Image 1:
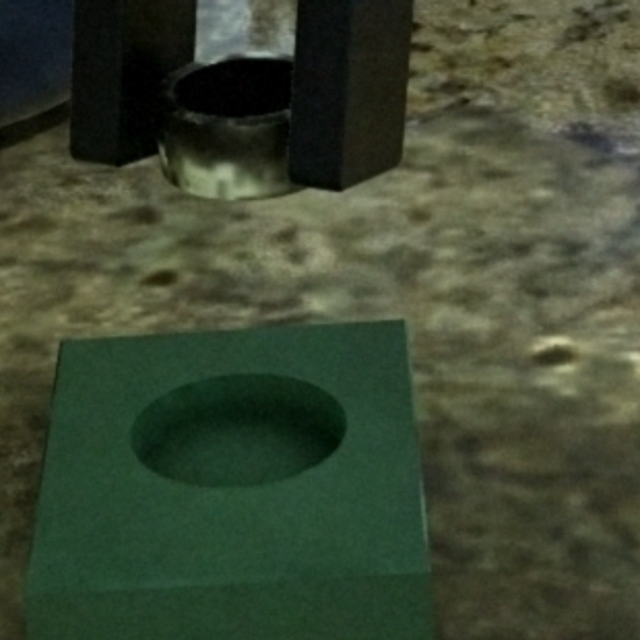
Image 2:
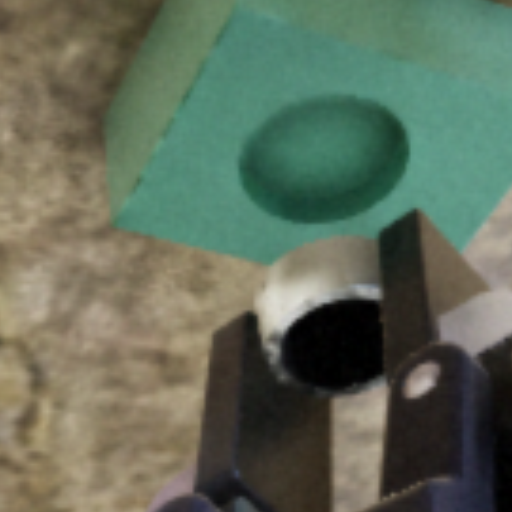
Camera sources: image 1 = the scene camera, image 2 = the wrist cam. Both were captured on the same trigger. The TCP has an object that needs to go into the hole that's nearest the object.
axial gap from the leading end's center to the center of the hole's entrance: 36.7 mm

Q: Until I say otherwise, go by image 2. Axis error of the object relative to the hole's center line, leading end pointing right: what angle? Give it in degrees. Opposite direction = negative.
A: 0

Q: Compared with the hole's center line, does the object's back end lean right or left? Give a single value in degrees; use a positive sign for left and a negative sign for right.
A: 0
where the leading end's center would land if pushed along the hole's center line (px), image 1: (270, 400)
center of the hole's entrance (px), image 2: (325, 161)
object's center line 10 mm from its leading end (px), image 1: (245, 93)
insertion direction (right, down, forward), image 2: [-0.18, -0.67, 0.72]
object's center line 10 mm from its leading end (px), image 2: (345, 340)

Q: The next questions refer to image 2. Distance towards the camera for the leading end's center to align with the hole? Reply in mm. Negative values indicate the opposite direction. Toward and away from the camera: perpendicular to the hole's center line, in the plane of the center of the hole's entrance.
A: -7.8

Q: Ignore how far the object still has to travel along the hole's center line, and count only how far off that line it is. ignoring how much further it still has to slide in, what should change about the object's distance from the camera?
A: make it farther
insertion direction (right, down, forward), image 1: [0.07, 0.86, 0.50]
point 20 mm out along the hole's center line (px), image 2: (344, 243)
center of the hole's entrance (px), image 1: (238, 428)
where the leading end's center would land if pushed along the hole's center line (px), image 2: (300, 132)
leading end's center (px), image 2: (334, 291)
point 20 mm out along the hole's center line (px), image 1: (226, 300)
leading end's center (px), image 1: (250, 162)
